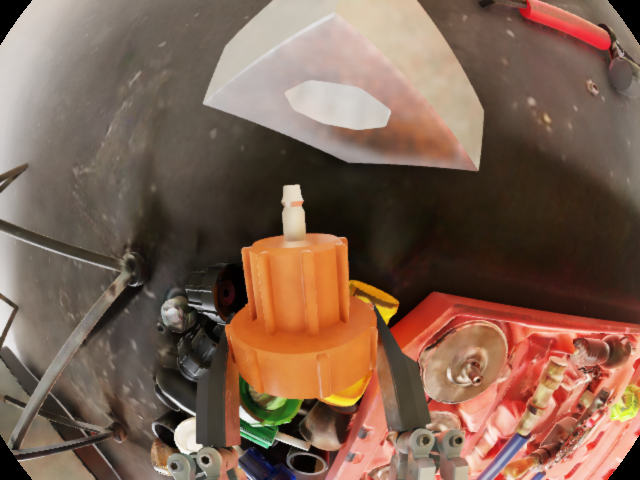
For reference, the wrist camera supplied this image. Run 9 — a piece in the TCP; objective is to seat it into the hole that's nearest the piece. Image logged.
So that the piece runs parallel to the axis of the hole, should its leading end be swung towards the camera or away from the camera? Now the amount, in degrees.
away, 3°

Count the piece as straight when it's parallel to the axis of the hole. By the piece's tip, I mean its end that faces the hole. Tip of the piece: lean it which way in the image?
Right
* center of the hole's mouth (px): (337, 108)
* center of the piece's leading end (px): (291, 185)
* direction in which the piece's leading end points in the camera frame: [-0.06, -0.99, -0.16]
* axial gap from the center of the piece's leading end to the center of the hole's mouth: 34 mm
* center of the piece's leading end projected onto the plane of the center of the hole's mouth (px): (312, 102)
